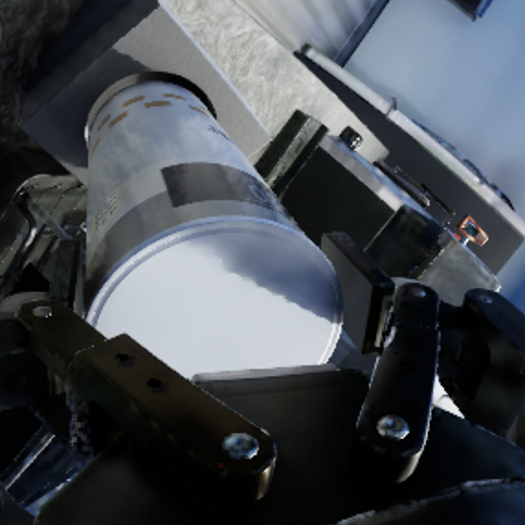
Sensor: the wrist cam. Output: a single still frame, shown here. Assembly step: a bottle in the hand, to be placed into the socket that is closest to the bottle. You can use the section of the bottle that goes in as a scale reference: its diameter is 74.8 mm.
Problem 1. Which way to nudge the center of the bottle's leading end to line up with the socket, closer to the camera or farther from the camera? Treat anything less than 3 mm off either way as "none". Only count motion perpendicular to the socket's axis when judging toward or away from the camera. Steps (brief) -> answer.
Leading end at [152, 144], socket at [152, 134]
Gap along the axis ≈ 13.9 mm
Pushed straight in, it lands at [150, 134]
Its miss has a component of 0.7 px closer to the camera
Scale that way ≈ 1.49 px/mm
Offset = 0.7 / 1.49 = 0.5 mm
Answer: none

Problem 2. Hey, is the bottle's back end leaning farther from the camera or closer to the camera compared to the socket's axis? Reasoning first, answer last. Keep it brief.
If it were straight, the bottle would be seen about 28° from end-on
It's seen about 19° from end-on
Its back end leans 28 - 19 = 9° closer to the camera, so its leading end points farther from the camera
Answer: Closer

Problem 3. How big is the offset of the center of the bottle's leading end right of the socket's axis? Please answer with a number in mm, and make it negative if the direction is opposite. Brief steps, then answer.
Leading end at [152, 144], socket at [152, 134]
Gap along the axis ≈ 13.9 mm
Pushed straight in, it lands at [150, 134]
Its miss has a component of 2.1 px left
Scale that way ≈ 1.67 px/mm
Offset = 2.1 / 1.67 = 1.3 mm
Answer: -1.3
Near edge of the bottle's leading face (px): [137, 83]
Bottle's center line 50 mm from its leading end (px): [163, 176]
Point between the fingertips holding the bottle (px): [200, 256]
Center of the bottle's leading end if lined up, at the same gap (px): [155, 145]
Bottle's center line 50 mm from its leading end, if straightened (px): [164, 191]
